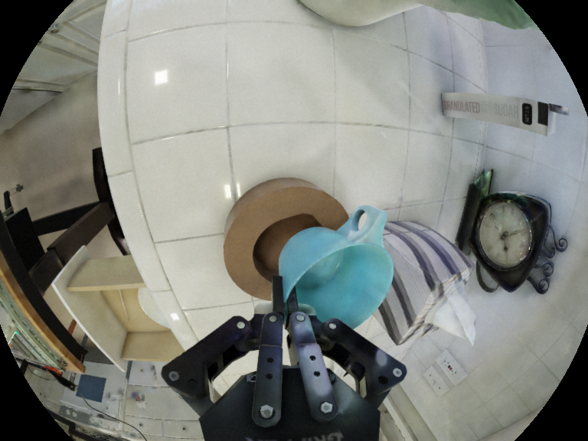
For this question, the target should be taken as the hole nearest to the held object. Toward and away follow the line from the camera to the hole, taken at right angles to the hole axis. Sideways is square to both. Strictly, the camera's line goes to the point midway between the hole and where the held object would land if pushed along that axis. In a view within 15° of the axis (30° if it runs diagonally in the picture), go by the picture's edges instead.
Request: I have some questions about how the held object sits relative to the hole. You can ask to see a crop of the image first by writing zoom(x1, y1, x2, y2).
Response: zoom(230, 160, 430, 360)
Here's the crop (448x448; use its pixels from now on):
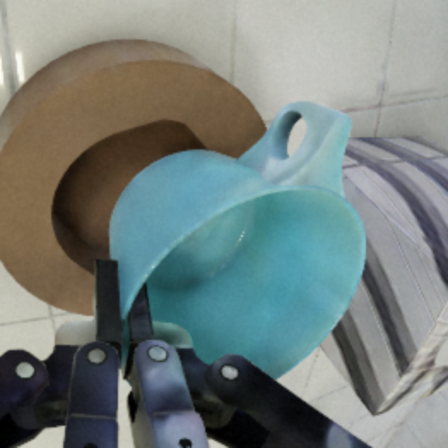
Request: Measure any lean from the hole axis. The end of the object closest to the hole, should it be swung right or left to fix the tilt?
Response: It should be swung right.
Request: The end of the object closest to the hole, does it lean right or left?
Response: It leans left.
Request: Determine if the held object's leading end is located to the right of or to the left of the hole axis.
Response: Right
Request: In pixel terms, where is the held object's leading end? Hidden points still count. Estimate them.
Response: (181, 218)
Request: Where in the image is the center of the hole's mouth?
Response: (141, 209)
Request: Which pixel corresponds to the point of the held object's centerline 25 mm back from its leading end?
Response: (206, 249)
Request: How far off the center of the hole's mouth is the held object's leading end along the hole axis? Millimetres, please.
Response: 13.9 mm
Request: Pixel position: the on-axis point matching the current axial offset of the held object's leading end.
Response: (149, 226)
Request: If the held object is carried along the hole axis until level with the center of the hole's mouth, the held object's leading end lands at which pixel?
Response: (171, 202)
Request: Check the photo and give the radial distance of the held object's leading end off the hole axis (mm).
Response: 14.8
